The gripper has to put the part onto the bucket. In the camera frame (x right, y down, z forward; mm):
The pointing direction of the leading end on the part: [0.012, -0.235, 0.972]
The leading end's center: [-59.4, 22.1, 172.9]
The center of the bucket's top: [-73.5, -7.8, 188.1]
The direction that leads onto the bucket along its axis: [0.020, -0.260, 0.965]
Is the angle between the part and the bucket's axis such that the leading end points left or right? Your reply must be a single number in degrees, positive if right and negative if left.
0

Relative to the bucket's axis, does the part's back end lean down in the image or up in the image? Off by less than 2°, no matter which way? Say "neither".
neither

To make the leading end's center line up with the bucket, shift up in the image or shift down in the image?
Up

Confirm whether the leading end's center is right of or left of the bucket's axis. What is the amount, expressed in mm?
14.5 mm right
